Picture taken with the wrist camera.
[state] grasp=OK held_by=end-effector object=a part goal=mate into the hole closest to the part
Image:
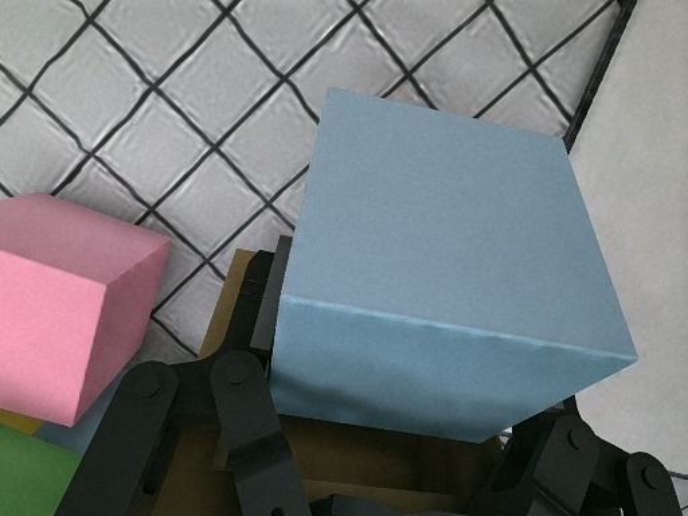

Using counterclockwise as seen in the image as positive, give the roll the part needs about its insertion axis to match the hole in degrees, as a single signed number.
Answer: 2
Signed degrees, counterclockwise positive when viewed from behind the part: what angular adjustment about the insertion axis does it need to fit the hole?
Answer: +2
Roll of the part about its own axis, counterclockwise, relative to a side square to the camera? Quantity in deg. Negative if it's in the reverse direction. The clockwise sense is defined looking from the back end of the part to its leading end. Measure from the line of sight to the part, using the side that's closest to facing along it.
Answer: 23
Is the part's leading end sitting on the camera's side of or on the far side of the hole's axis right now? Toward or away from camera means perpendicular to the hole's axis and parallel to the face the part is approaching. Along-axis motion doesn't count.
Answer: far side
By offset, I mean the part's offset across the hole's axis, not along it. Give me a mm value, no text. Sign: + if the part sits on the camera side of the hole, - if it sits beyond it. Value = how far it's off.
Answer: -16
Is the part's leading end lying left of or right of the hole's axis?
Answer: right
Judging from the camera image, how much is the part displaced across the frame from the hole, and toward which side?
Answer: 6 mm toward the right
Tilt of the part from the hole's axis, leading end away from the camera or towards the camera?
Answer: away
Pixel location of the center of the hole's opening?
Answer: (348, 371)
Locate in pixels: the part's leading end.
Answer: (380, 330)
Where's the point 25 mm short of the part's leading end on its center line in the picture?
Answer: (398, 296)
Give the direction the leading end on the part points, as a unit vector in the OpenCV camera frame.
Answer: [-0.18, 0.58, 0.79]
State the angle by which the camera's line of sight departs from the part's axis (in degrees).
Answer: 30°
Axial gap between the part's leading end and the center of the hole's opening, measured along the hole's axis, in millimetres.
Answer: 8 mm
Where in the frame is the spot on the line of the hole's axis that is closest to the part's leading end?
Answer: (353, 357)
